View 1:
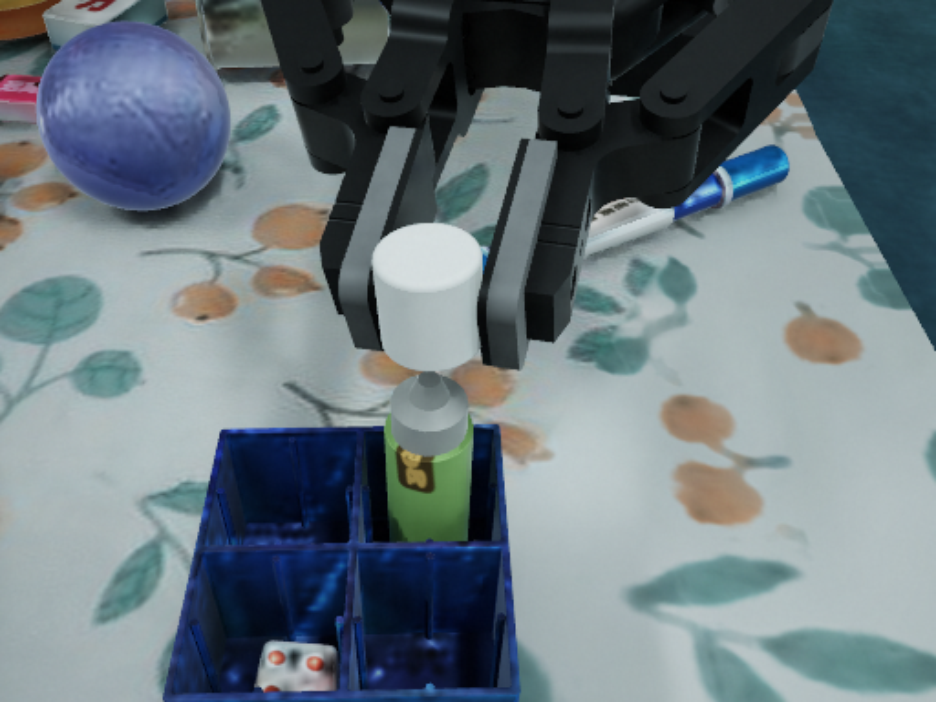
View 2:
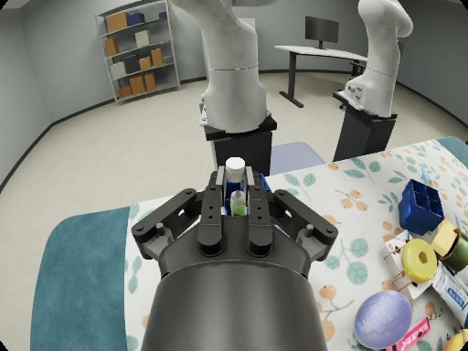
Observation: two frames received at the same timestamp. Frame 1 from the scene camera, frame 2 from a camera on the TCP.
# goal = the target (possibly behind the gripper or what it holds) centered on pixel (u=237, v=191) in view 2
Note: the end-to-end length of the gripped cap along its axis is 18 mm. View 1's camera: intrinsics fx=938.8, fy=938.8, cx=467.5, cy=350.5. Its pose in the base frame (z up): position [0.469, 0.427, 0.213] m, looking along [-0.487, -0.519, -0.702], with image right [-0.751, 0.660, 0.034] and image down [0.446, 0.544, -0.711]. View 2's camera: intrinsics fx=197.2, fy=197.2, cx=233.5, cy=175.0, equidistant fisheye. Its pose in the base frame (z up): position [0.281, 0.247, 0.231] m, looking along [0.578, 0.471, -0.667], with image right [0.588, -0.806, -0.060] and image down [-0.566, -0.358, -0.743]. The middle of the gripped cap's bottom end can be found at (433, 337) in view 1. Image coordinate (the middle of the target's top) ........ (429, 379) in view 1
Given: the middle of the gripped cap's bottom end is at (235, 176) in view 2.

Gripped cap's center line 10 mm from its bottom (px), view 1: (429, 292)
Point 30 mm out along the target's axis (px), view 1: (430, 255)
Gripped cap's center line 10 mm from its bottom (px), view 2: (235, 169)
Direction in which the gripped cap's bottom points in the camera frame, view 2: [-0.01, 0.73, 0.69]
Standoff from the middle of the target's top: 16.0 mm
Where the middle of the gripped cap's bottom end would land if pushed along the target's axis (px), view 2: (236, 188)
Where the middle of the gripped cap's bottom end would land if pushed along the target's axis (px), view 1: (432, 399)

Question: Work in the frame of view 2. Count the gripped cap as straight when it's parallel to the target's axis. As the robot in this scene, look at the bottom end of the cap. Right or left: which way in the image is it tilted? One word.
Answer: left

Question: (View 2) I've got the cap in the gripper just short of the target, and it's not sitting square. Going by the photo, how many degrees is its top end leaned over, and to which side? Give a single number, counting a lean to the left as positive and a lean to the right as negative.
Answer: -4°

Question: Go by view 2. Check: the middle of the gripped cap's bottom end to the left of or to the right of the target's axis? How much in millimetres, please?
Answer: 1.6 mm left

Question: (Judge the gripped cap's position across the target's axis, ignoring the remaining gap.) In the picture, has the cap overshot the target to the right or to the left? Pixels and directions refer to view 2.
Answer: It has overshot to the left.

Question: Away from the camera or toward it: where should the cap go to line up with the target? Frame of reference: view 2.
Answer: Toward it

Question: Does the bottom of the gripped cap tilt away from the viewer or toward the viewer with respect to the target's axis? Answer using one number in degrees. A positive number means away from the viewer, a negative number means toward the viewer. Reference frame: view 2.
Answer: 1

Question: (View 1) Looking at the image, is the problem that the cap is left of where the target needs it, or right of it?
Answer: It's right of it.

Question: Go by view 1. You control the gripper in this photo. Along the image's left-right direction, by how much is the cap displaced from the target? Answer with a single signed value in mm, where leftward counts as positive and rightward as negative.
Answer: -0.6 mm
